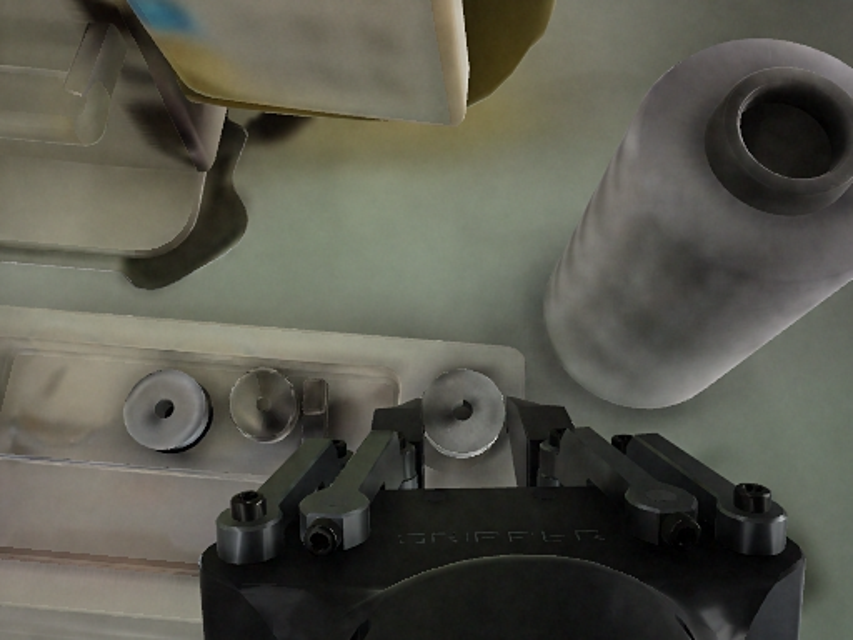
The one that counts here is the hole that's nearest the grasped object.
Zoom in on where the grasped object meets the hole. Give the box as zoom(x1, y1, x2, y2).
zoom(410, 310, 620, 520)
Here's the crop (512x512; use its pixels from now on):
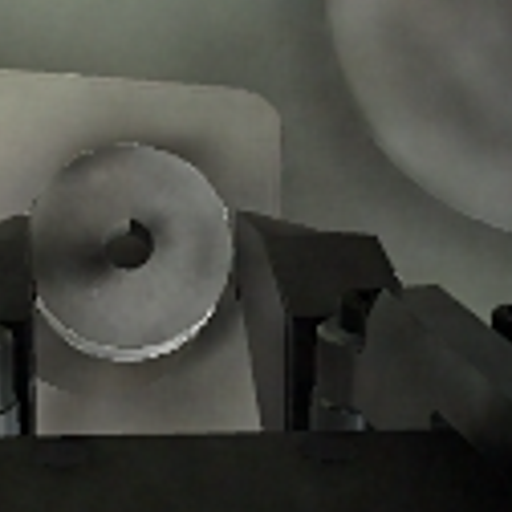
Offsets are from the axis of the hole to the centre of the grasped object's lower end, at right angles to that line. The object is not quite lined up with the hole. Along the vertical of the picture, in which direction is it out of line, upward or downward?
Upward
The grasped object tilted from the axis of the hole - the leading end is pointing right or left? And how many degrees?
right, 1°
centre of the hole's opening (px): (98, 288)
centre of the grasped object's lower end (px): (124, 260)
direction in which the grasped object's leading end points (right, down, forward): [0.00, 0.30, 0.95]
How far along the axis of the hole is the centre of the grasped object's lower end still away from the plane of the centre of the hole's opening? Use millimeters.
Can't tell exactly when looking along the axis: about 0 to 16 mm. A side view would settle it.
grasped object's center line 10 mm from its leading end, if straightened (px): (128, 245)
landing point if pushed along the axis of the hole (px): (124, 262)
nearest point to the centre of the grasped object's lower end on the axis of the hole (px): (99, 286)
